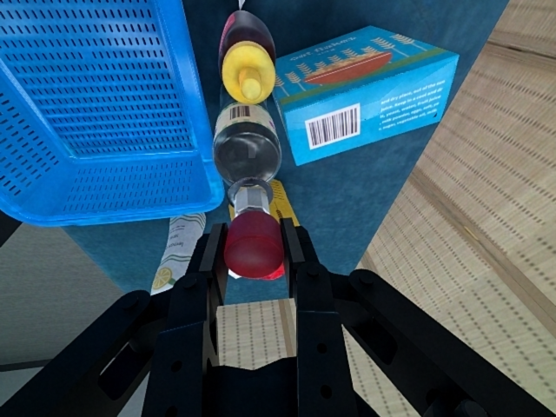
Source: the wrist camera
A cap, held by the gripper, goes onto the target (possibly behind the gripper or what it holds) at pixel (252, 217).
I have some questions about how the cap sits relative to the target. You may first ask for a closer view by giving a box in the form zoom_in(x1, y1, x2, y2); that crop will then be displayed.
zoom_in(160, 130, 340, 310)
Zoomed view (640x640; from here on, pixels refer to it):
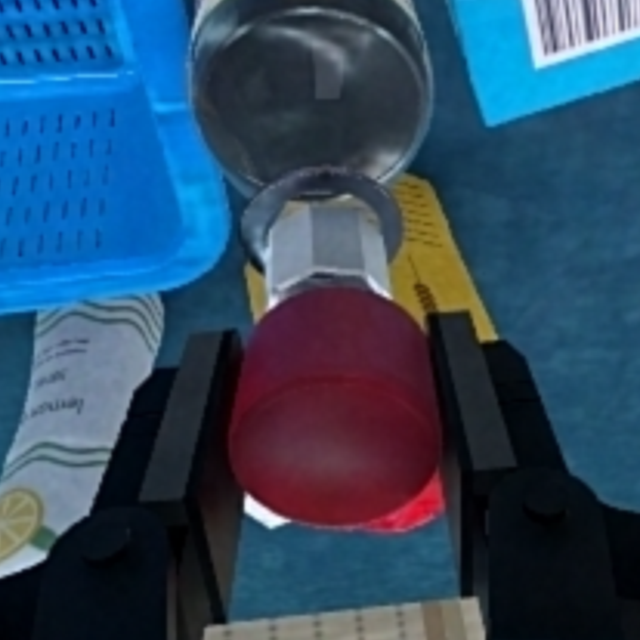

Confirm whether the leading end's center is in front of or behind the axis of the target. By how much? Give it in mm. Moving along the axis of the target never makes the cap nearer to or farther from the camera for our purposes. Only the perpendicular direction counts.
11.7 mm in front

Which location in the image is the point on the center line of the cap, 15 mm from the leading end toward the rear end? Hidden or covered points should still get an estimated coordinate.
(336, 429)

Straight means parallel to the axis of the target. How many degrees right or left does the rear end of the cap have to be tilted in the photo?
4° right.

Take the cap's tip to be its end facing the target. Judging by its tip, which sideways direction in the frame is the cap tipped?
Right

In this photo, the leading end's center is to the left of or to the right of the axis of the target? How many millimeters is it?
0.9 mm right

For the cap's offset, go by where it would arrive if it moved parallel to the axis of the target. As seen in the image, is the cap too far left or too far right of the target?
Too far right

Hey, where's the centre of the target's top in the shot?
(328, 311)

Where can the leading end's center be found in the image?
(338, 365)

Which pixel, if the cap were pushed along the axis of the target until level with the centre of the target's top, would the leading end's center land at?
(330, 266)

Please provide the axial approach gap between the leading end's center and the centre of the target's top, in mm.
22.7

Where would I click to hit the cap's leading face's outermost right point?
(431, 360)

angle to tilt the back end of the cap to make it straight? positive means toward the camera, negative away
-14°

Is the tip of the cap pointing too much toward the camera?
No

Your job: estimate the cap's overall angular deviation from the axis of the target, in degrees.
15
